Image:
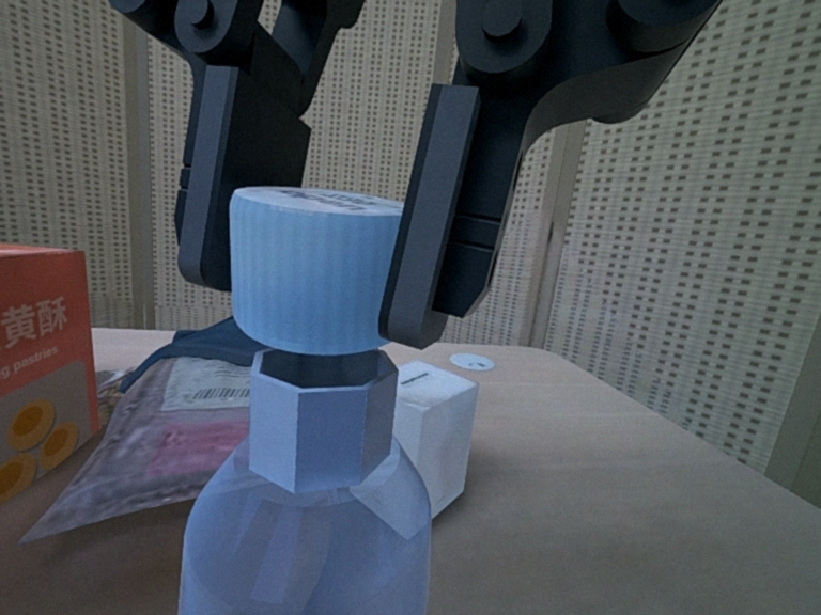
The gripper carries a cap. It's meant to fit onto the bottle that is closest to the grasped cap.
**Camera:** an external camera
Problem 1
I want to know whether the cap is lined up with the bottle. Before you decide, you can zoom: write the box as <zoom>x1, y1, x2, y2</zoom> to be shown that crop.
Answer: <zoom>130, 140, 480, 490</zoom>
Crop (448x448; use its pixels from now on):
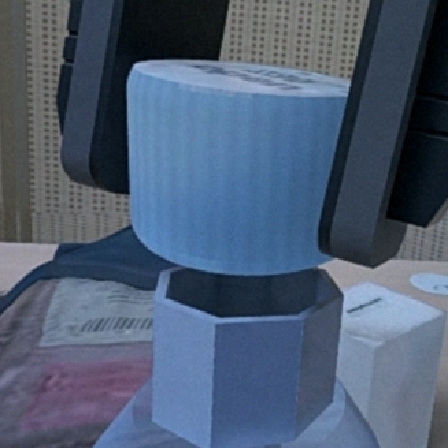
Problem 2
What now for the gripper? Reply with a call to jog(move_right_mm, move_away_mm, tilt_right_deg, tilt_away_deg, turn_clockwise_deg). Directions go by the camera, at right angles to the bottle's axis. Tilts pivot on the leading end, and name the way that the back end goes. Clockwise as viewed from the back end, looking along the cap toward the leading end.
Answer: jog(0.3, -3.6, 1, 10, 0)
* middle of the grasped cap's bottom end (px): (252, 221)
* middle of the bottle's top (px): (251, 283)
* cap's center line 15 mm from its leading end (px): (256, 127)
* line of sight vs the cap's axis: 66 deg
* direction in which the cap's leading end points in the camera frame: [-0.12, 0.92, 0.38]
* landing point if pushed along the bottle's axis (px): (249, 274)
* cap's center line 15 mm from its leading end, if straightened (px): (257, 125)
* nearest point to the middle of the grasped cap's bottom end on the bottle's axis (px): (254, 227)
